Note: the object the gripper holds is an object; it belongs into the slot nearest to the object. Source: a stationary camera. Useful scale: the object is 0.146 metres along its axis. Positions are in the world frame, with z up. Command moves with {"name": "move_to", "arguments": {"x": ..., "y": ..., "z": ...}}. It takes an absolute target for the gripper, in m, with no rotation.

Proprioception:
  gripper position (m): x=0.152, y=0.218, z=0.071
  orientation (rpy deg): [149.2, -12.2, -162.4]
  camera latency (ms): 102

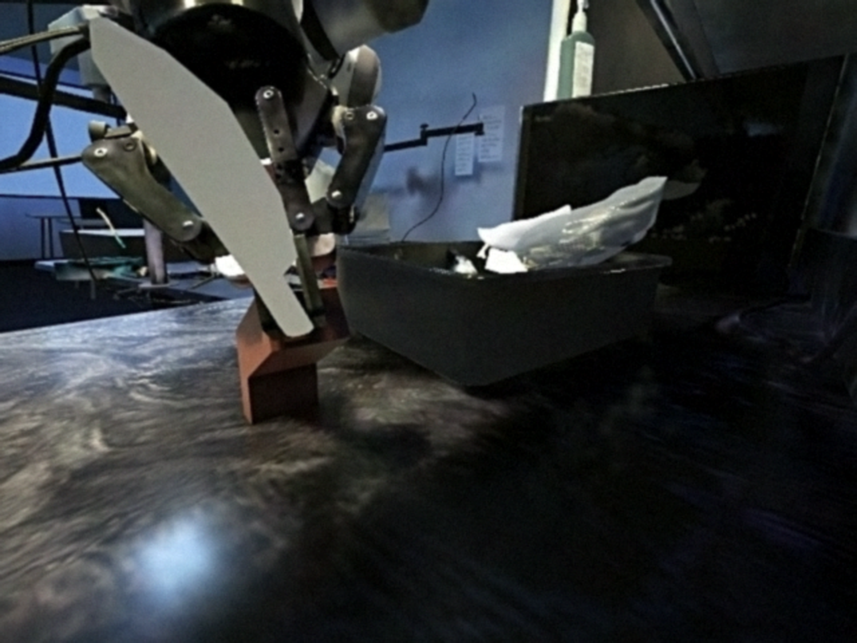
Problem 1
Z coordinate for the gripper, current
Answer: 0.071 m
